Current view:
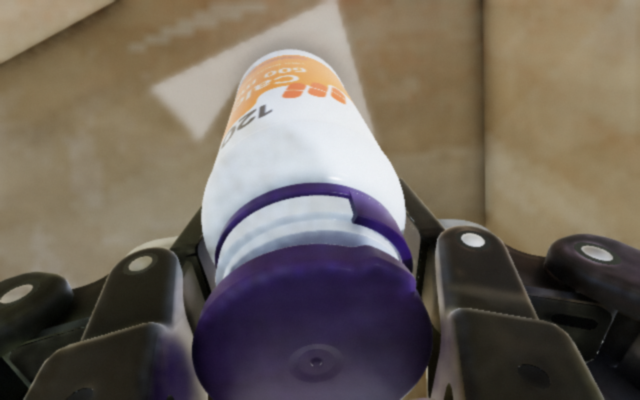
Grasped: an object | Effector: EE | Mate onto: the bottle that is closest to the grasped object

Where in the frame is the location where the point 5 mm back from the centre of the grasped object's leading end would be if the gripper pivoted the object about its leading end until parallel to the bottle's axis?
[320, 365]
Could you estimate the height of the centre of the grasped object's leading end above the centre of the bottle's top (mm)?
7.6 mm
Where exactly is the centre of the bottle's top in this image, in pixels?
[315, 296]
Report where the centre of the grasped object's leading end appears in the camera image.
[316, 335]
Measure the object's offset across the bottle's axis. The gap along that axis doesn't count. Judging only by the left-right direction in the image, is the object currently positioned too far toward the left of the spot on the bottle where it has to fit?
Yes
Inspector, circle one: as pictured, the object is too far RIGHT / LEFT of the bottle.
Left
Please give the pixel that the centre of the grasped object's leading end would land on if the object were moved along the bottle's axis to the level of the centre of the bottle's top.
[312, 296]
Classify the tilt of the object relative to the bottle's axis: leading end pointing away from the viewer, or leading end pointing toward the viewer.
Away
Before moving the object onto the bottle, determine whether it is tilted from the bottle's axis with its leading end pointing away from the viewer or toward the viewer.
Away
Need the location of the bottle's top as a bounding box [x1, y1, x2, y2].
[221, 230, 402, 341]
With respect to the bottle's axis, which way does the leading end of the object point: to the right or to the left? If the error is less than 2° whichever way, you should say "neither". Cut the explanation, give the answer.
Right
